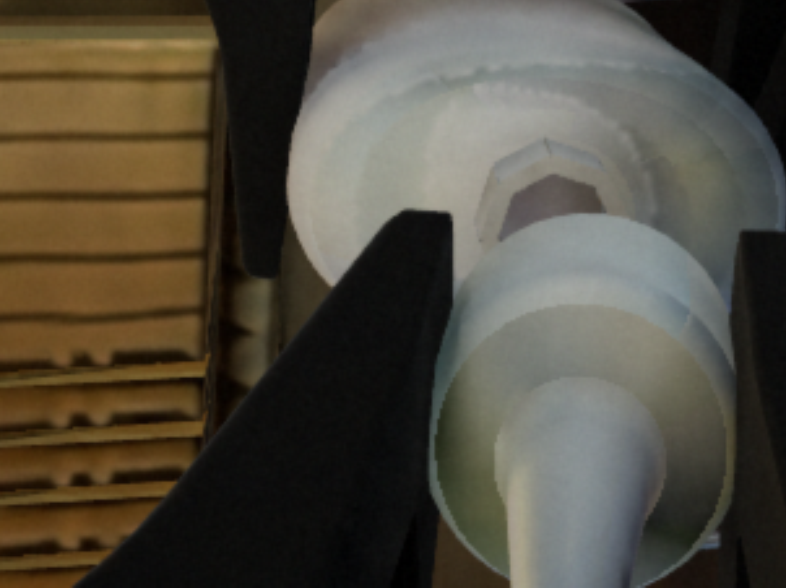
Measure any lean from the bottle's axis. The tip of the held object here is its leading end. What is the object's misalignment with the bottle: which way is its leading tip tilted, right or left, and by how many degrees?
Right, 8.6 degrees
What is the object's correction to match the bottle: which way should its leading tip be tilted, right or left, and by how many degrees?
Left, 8.6 degrees
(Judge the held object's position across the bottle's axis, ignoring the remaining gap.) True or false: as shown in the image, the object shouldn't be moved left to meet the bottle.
True
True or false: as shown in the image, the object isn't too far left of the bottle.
False
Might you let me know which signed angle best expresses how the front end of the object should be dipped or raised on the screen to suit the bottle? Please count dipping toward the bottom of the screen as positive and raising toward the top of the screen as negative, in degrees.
+4.9°
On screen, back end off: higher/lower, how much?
Lower, 4.9°
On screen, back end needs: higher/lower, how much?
Higher, 4.9°
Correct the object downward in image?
Yes
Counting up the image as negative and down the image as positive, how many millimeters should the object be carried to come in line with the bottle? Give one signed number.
+4.3 mm
